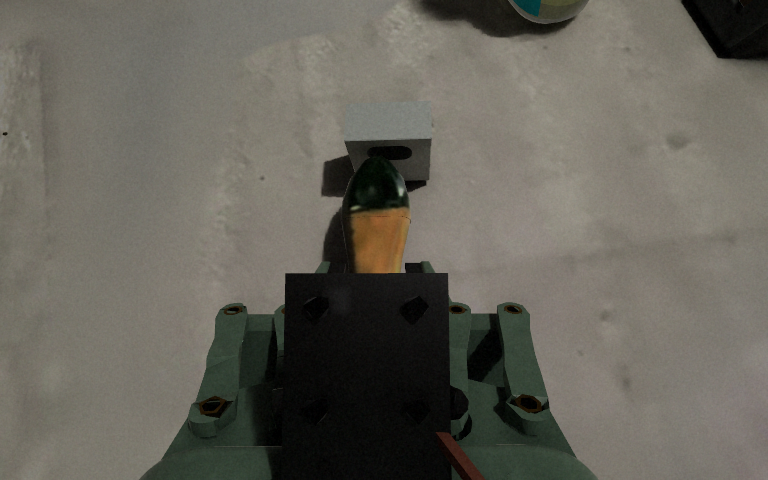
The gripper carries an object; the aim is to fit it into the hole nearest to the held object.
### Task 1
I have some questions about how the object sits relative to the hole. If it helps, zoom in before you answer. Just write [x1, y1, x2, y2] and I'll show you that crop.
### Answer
[290, 130, 490, 330]
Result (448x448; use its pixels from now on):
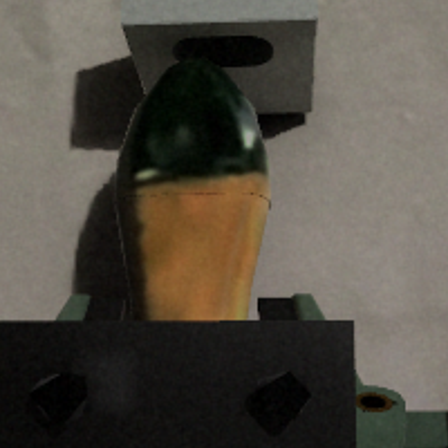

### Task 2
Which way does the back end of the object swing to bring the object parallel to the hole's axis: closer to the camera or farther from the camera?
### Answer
Farther

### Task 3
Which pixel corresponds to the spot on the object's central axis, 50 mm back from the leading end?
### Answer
(191, 240)

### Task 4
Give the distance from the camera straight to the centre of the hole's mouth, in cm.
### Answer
22.0 cm

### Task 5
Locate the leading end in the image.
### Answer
(195, 58)

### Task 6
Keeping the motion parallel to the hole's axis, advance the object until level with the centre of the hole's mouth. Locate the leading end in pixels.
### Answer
(195, 54)

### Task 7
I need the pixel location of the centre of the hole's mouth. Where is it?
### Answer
(222, 52)

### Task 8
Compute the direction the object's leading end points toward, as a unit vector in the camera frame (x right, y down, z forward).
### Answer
[0.01, -0.93, 0.36]

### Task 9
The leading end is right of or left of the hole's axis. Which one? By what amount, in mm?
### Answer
Left, 6.9 mm

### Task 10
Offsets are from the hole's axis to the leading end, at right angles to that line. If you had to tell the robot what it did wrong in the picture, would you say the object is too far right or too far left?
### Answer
I'd say it's too far left.
